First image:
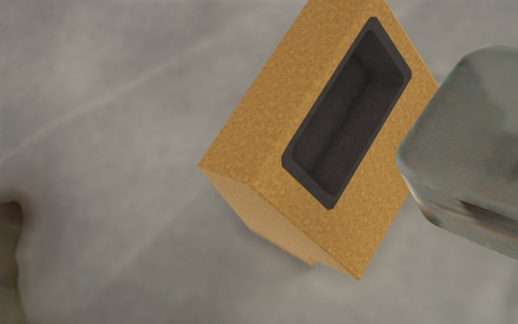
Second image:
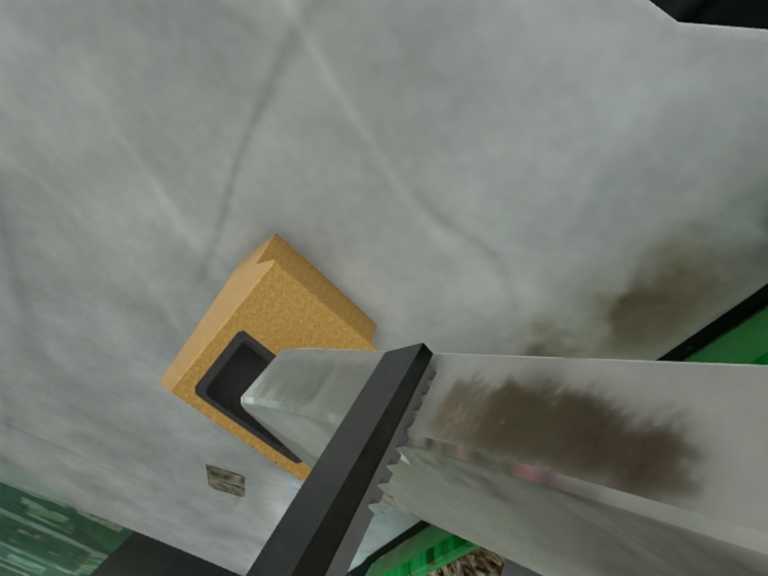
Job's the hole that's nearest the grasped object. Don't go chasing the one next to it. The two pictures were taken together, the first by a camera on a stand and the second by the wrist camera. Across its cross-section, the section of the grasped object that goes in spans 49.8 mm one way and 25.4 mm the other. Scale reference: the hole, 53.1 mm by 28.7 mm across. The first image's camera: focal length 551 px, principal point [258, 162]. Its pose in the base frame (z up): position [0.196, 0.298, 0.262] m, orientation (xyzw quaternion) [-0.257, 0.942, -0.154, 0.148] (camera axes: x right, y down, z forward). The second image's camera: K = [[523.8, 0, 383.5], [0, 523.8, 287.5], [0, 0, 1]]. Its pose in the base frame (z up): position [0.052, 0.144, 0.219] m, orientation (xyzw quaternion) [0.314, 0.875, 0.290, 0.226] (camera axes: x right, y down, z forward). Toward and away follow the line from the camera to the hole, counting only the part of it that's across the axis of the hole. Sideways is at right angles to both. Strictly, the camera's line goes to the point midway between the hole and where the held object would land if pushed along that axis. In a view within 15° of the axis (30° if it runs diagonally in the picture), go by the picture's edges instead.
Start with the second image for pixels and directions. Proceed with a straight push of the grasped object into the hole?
Not yet. Tilt the grasped object's rear end 4° toward the bottom of the picture, pivoting on its leading end. Turn it 6° anticlockwise, as seen from its rear end. Then guide it straight in.
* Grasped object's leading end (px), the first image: [439, 128]
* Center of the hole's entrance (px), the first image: [351, 114]
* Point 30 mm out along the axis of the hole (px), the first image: [425, 127]
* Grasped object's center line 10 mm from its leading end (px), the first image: [470, 136]
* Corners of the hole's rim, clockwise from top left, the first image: [369, 25], [405, 79], [333, 199], [287, 154]
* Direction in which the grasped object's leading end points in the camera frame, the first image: [-0.64, -0.25, 0.72]
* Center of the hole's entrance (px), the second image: [270, 399]
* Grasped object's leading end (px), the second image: [298, 412]
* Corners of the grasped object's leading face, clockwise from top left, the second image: [284, 353], [350, 418], [312, 470], [239, 405]
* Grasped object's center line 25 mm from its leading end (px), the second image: [327, 420]
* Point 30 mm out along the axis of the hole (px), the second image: [294, 410]
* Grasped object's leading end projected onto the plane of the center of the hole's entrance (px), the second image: [270, 399]
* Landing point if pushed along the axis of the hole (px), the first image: [351, 113]
